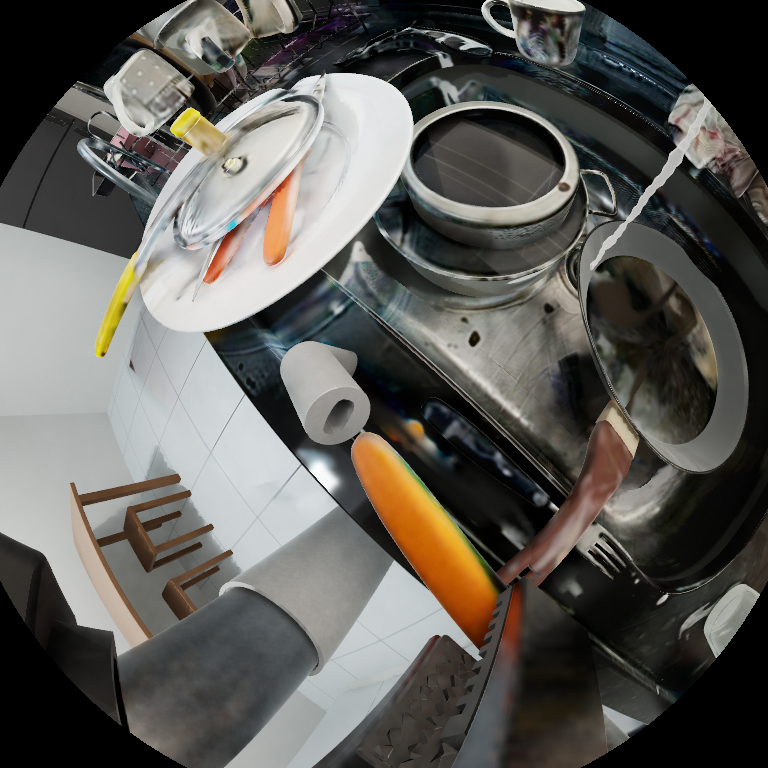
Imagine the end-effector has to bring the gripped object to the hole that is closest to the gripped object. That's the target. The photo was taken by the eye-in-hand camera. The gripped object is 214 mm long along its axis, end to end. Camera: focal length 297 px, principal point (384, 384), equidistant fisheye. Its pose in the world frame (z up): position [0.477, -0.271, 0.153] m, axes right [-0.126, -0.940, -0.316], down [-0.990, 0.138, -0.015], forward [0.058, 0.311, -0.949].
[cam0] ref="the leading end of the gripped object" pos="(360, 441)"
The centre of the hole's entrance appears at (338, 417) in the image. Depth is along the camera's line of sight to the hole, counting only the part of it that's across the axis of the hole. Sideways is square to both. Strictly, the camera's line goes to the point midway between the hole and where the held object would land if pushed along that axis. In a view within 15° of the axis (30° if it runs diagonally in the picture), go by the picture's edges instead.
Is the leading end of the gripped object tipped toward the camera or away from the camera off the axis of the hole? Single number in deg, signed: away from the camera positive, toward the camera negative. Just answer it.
+1

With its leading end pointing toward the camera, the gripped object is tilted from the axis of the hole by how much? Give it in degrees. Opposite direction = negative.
-1

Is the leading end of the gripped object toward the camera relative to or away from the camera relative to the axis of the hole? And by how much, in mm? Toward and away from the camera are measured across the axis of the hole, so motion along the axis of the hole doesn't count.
Toward, 5.6 mm

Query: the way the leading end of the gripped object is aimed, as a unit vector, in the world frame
[0.58, 0.60, -0.54]

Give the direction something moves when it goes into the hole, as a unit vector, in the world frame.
[0.59, 0.61, -0.53]

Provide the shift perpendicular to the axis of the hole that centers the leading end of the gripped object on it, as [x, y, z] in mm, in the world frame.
[-4.7, 1.7, -3.3]
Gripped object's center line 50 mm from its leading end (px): (444, 558)
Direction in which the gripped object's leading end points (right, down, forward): [-0.47, -0.49, 0.74]
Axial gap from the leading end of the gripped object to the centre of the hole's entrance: 22.2 mm
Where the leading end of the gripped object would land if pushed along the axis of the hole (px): (337, 406)
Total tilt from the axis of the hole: 1°
